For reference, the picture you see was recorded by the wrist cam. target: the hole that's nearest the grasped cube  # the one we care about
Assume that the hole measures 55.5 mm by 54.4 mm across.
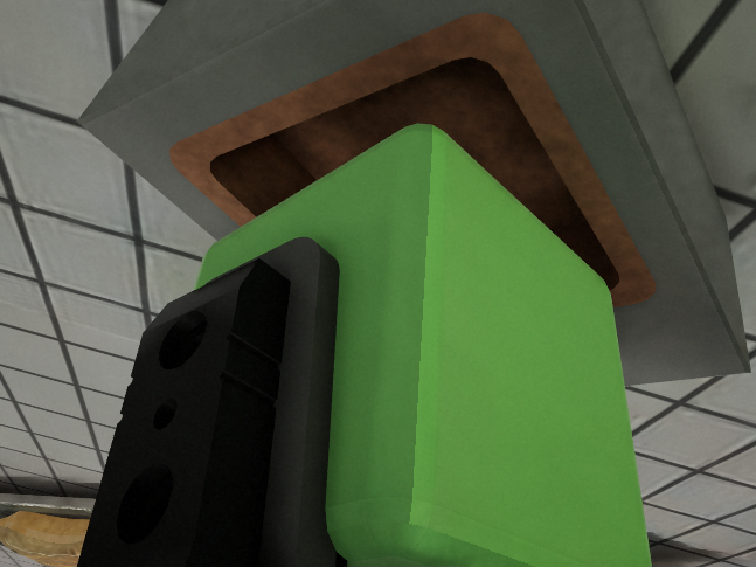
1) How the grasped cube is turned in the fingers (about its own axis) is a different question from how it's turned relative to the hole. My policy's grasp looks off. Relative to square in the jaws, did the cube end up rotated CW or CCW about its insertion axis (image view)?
CCW

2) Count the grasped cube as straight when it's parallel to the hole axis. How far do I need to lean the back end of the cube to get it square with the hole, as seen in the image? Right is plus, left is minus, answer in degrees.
-7°

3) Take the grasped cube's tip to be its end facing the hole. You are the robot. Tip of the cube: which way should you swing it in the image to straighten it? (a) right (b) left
a

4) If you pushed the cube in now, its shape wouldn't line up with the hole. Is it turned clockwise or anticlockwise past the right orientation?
It's turned anticlockwise past it.

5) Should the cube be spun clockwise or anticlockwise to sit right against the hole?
clockwise

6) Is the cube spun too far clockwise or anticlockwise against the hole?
anticlockwise
